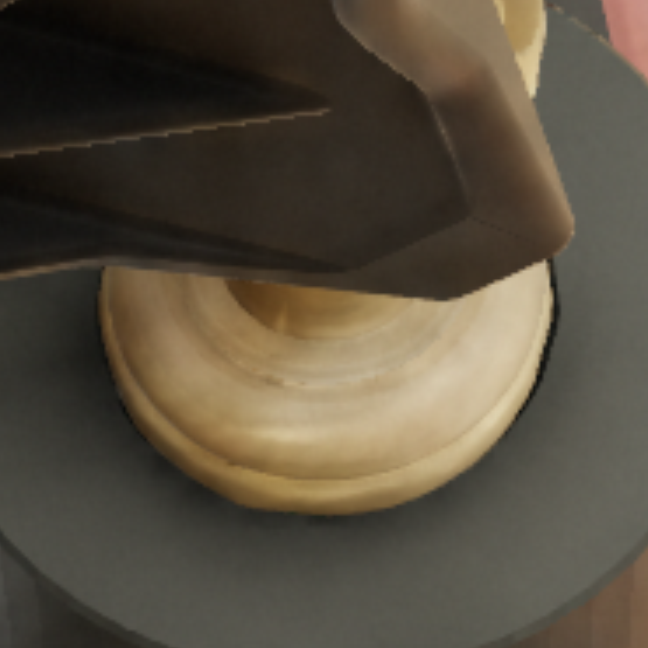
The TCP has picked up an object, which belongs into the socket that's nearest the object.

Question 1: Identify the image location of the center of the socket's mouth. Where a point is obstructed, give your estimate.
[326, 300]

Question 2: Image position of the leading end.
[324, 311]

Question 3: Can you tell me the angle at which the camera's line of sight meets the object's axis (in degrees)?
22.2

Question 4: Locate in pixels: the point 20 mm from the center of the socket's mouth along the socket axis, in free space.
[321, 160]

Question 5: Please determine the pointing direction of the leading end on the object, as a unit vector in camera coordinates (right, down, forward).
[0.00, 0.39, 0.92]

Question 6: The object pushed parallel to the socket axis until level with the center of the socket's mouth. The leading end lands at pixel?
[324, 322]

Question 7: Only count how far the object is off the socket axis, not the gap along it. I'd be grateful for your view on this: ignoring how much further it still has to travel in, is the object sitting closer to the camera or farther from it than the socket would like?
closer

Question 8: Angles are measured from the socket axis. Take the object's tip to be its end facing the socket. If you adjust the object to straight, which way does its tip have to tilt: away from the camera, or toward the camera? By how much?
Toward the camera, 4.9 degrees
